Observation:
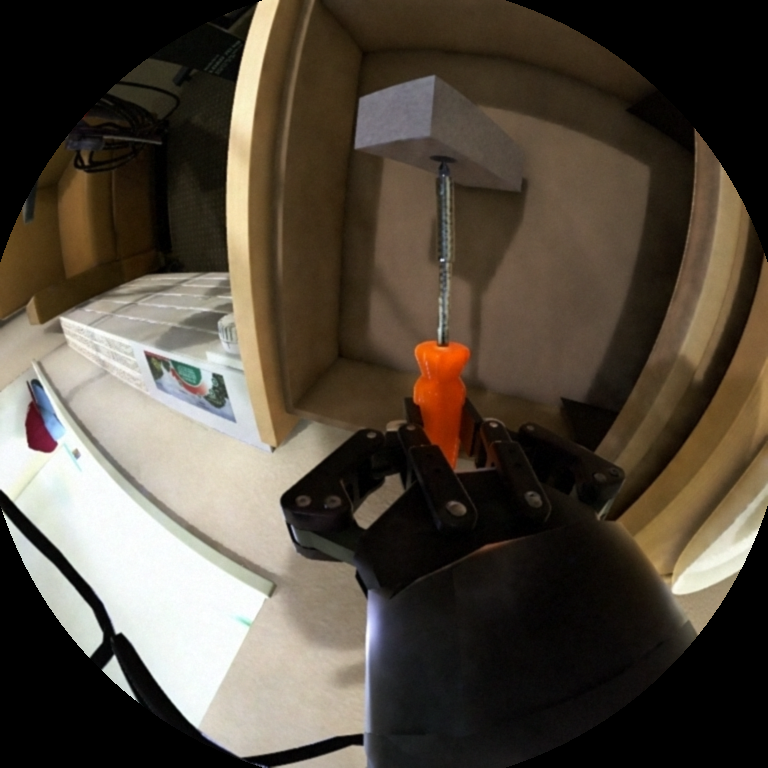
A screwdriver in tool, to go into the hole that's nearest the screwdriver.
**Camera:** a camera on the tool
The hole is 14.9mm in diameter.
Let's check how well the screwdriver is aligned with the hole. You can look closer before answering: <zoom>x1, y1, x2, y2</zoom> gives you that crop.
<zoom>400, 120, 500, 220</zoom>
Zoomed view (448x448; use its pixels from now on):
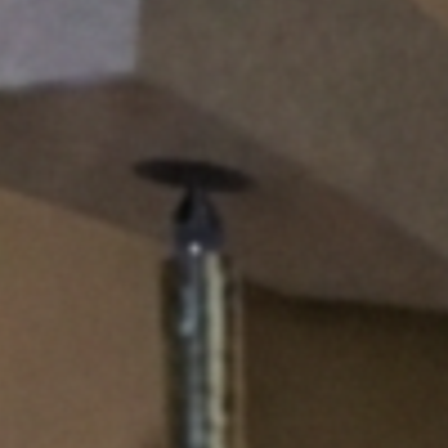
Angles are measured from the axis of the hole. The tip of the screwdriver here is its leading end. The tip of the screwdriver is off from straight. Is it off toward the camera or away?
away
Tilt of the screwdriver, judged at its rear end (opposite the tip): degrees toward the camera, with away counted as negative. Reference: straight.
10°
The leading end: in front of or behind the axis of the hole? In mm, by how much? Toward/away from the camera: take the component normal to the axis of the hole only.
Can't tell exactly from this view: probably between 2.0 mm in front and 8.0 mm behind. I'd look again from closer, or from another side.
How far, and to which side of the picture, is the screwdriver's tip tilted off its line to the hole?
7° to the left
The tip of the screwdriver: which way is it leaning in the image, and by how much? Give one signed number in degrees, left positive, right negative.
7°
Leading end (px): (195, 184)
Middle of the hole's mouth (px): (194, 176)
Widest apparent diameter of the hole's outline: 128 px
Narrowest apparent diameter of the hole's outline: 29 px
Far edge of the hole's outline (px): (192, 190)
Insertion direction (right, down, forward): [0.08, -0.84, -0.54]
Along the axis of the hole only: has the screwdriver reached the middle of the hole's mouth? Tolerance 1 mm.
Yes
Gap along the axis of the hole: 0.3 mm
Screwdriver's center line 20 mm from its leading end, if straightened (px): (179, 334)
